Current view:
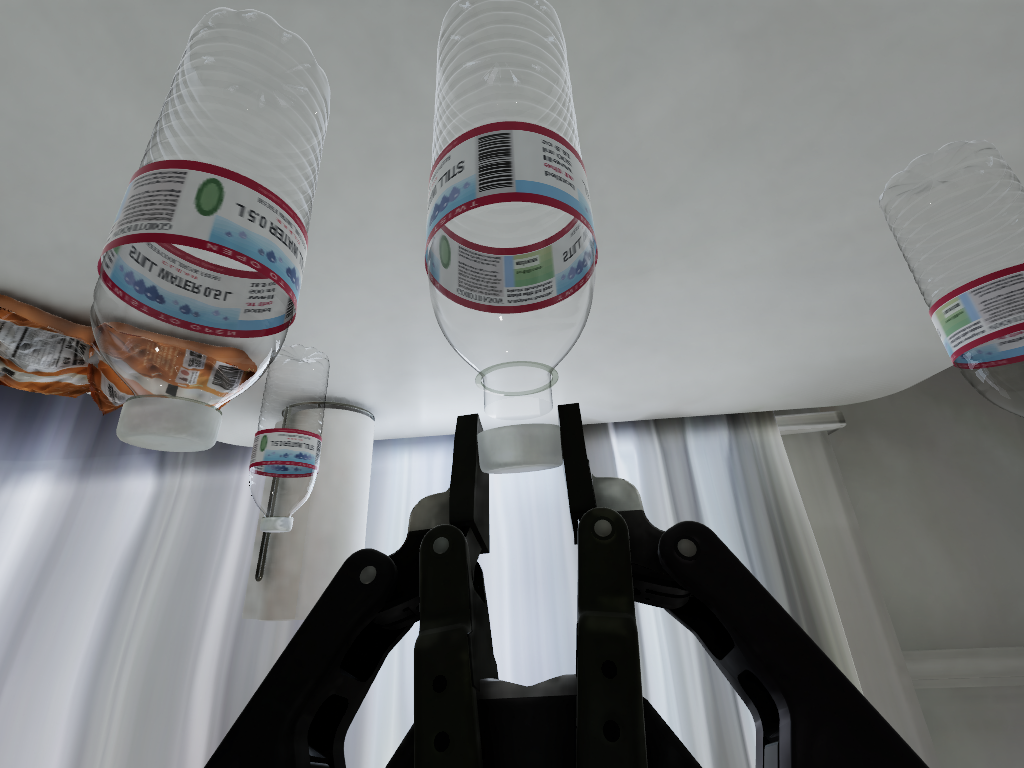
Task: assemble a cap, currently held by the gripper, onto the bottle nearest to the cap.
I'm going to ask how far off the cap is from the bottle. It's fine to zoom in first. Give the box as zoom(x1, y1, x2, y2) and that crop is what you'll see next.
zoom(430, 360, 580, 510)
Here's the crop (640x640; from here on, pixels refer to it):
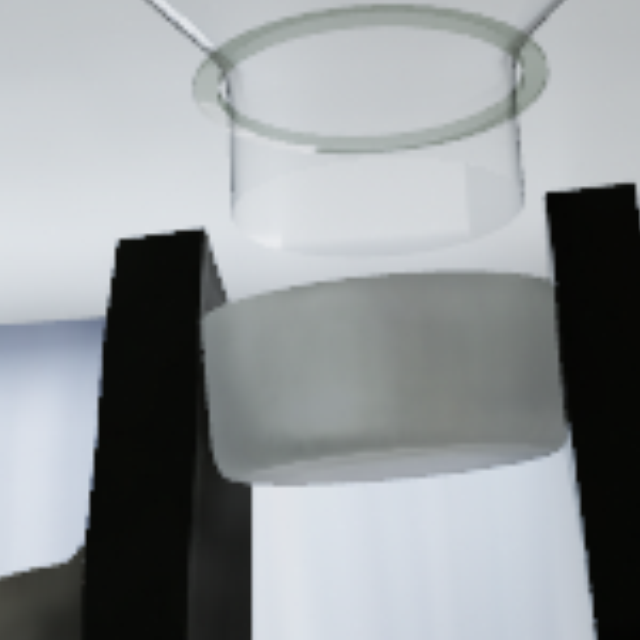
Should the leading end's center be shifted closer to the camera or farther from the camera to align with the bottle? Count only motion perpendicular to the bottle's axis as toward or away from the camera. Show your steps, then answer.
Leading end at (382, 309), bottle at (378, 211)
Gap along the axis ≈ 7.1 mm
Pushed straight on, it lands at (376, 221)
Its miss has a component of 9.6 px farther from the camera
Scale that way ≈ 4.33 px/mm
Offset = 9.6 / 4.33 = 2.2 mm
Final answer: closer
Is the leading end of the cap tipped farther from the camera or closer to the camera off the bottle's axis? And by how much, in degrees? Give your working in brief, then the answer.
If it were straight, the cap would be seen about 73° from end-on
It's seen about 80° from end-on
Its back end leans 80 - 73 = 7° farther from the camera, so its leading end points closer to the camera
Final answer: closer, 7 deg
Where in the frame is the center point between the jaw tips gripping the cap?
(384, 283)
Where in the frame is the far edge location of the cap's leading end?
(383, 339)
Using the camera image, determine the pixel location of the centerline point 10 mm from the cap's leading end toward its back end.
(394, 442)
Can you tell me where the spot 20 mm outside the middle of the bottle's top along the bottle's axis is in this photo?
(393, 473)
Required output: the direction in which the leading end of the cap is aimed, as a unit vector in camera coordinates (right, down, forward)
[-0.09, -0.95, 0.28]
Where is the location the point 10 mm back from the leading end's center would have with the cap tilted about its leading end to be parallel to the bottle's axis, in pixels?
(389, 440)
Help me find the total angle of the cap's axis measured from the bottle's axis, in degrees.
7 deg
